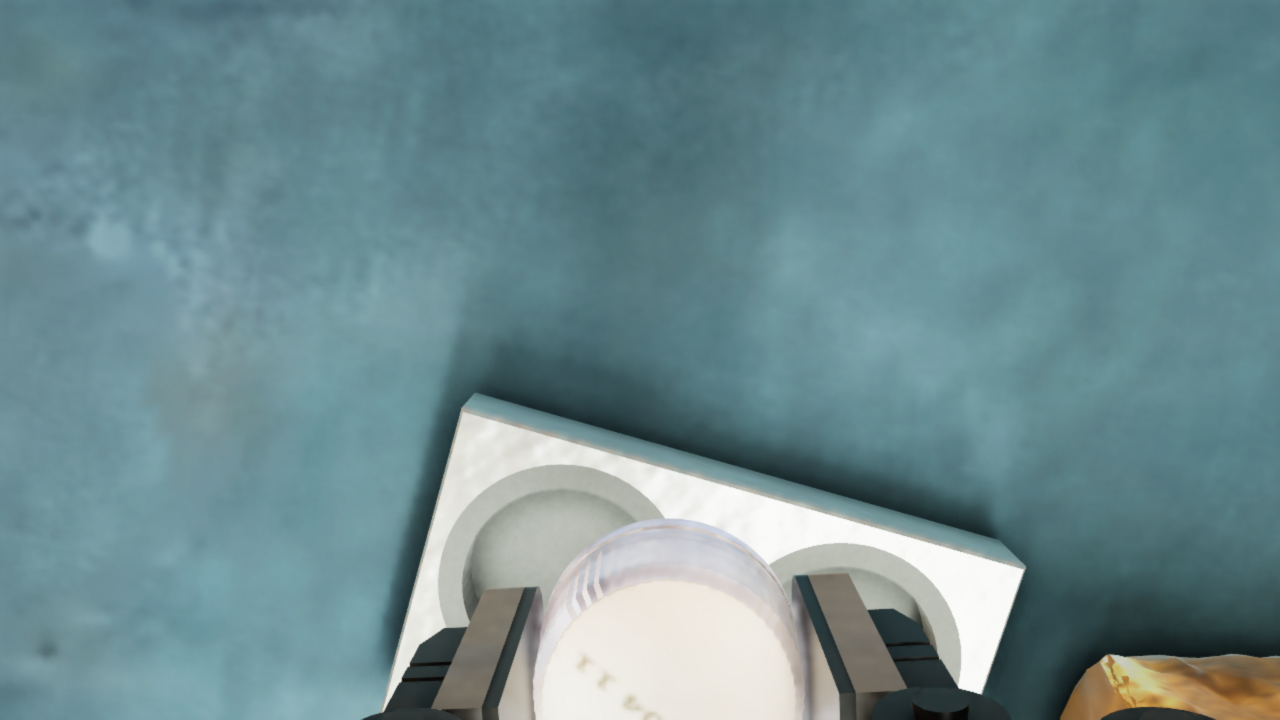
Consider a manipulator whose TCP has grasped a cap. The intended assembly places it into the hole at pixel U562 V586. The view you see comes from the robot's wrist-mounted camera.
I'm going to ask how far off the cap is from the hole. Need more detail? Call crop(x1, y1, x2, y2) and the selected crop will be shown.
crop(340, 70, 990, 720)
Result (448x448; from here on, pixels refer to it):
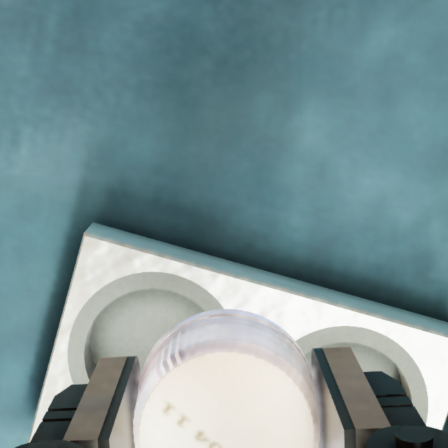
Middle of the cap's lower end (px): x=226, y=393
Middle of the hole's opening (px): x=153, y=355
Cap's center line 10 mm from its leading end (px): x=227, y=414
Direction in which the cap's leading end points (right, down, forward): [0.01, -0.14, 0.99]
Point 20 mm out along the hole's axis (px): x=146, y=386
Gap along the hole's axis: 44 mm
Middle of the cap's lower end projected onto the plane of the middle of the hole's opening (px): x=223, y=325

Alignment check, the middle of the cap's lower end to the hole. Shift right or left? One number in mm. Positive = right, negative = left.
-16

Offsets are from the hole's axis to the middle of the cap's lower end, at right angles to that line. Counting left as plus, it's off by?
-16 mm

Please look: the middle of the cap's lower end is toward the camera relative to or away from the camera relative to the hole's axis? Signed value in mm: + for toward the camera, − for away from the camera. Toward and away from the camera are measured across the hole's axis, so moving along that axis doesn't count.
9
